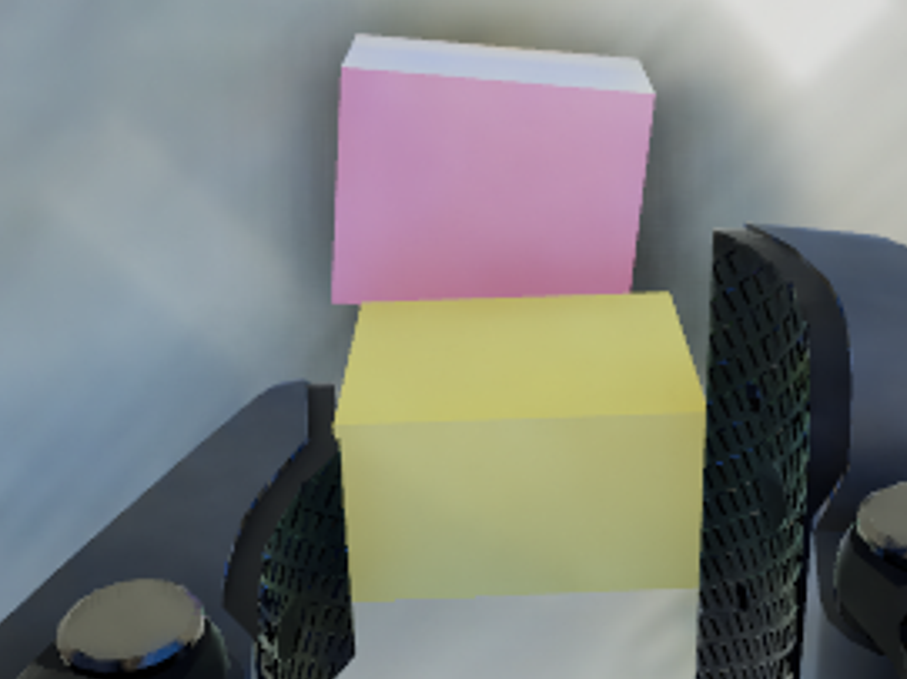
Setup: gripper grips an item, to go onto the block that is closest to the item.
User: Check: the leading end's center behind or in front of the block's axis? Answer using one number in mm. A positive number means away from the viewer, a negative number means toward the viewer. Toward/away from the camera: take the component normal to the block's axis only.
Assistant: 17.8
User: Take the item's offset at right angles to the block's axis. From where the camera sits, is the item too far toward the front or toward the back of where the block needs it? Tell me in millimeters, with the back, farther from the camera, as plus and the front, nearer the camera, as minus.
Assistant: +17.8 mm
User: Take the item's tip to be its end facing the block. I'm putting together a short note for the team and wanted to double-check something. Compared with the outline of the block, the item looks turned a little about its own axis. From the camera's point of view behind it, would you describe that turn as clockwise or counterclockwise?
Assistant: Counterclockwise
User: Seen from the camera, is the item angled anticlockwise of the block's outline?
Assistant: Yes
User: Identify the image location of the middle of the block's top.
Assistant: [489, 200]
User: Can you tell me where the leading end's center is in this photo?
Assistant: [519, 374]
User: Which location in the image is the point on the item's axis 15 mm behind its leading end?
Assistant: [521, 446]
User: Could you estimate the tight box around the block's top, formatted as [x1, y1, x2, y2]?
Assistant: [330, 65, 656, 325]
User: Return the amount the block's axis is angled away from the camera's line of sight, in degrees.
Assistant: 18 degrees
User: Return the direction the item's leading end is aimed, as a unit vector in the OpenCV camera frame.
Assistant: [-0.03, -0.36, 0.93]
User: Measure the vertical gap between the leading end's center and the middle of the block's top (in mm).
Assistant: 1.7 mm
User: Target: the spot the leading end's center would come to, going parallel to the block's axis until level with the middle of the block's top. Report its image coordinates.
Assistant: [518, 367]
